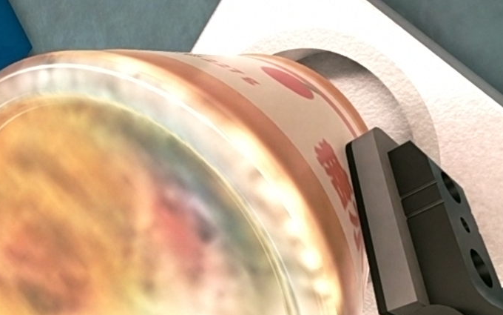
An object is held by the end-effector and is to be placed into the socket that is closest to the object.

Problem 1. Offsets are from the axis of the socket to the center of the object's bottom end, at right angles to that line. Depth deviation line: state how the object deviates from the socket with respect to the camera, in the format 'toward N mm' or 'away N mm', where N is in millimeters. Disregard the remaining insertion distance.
toward 5.7 mm
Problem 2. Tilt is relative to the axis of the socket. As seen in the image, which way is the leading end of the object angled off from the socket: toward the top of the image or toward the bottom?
top
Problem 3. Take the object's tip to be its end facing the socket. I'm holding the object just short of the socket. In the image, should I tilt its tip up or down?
Down
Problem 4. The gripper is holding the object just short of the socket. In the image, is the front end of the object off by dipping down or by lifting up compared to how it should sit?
up
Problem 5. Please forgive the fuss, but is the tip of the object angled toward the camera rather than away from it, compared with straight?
No
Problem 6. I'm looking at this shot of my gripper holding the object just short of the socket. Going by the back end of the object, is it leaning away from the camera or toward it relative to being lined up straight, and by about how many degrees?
Toward the camera, 3°
